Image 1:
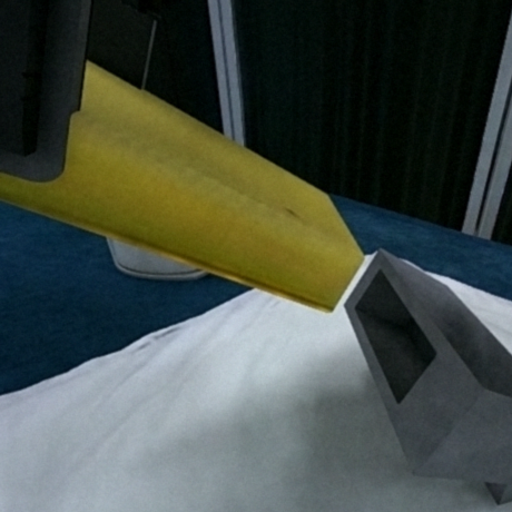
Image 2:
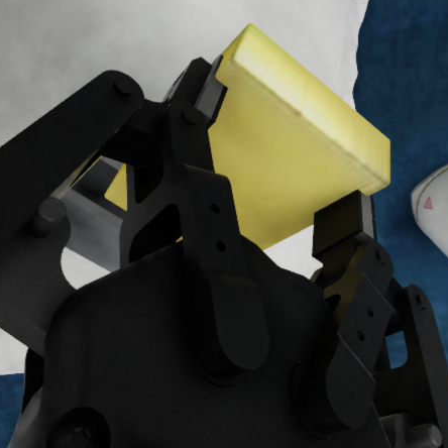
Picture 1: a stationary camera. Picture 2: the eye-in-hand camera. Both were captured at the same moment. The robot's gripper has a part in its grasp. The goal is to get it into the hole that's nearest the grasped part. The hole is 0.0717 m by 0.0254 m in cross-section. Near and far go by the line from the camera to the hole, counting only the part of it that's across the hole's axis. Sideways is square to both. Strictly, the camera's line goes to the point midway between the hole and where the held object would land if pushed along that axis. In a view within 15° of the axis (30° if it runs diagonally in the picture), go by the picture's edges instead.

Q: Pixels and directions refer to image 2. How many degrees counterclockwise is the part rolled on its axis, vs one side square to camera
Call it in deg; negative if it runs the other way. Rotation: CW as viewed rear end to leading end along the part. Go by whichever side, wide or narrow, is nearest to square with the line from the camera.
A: 24

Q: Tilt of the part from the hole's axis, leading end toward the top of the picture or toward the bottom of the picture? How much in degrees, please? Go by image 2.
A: 2° down

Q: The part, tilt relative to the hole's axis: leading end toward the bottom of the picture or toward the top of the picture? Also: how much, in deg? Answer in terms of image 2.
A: 2° down

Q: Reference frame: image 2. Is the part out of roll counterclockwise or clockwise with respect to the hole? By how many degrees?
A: 1° clockwise
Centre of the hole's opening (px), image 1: (387, 326)
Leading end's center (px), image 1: (330, 245)
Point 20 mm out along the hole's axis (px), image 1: (348, 310)
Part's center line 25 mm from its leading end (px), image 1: (267, 216)
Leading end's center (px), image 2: (174, 217)
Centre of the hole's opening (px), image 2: (129, 199)
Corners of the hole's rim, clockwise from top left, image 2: (83, 148), (187, 214), (173, 250), (60, 182)
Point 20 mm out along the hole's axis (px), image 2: (145, 185)
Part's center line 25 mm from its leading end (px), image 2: (200, 197)
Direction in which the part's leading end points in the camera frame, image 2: [-0.58, 0.47, 0.66]
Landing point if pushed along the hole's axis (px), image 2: (143, 238)
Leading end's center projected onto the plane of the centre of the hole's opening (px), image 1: (395, 279)
